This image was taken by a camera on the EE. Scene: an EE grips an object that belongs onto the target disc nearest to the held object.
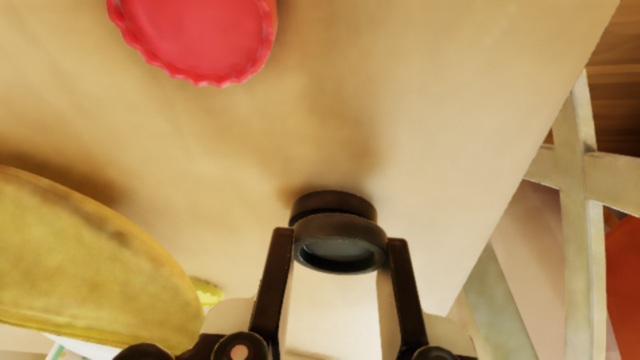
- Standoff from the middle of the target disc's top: 0.48 cm
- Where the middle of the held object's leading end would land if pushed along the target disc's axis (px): (340, 223)
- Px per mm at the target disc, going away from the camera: 1.3
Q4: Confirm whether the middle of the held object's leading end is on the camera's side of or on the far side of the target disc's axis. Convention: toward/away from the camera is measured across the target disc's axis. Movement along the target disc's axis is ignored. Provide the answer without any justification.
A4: Camera's side
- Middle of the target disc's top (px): (332, 231)
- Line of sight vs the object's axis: 63.8 degrees
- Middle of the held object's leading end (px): (339, 236)
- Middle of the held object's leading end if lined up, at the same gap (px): (331, 244)
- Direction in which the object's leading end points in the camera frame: [0.11, -0.82, 0.57]
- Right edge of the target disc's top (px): (377, 235)
